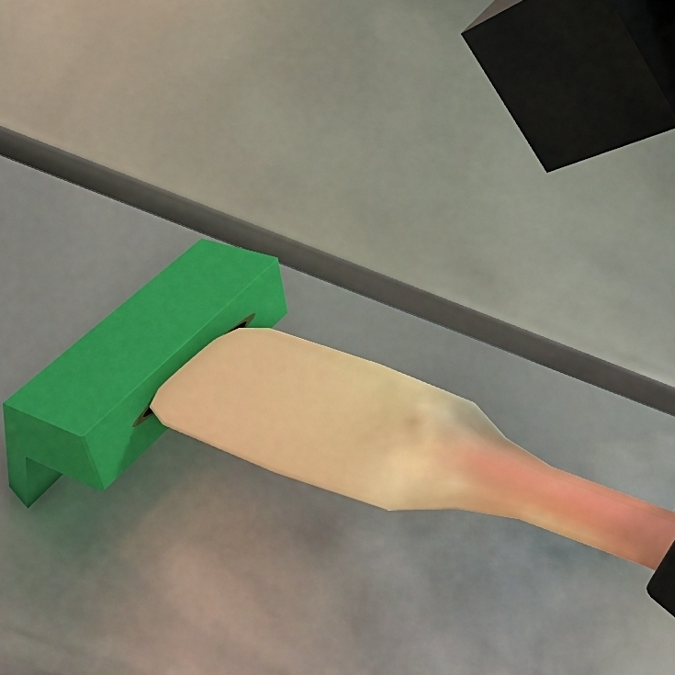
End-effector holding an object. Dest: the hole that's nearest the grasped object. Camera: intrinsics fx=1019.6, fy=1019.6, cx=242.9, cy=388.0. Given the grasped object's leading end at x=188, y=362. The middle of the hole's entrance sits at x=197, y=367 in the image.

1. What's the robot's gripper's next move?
Shift the object 5.4 mm away from the camera. Then guide it straight in.
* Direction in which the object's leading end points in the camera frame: [-0.77, -0.29, 0.57]
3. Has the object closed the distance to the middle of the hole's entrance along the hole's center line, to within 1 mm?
Yes
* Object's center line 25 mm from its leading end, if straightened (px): x=254, y=385
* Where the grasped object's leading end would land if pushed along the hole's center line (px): x=187, y=362
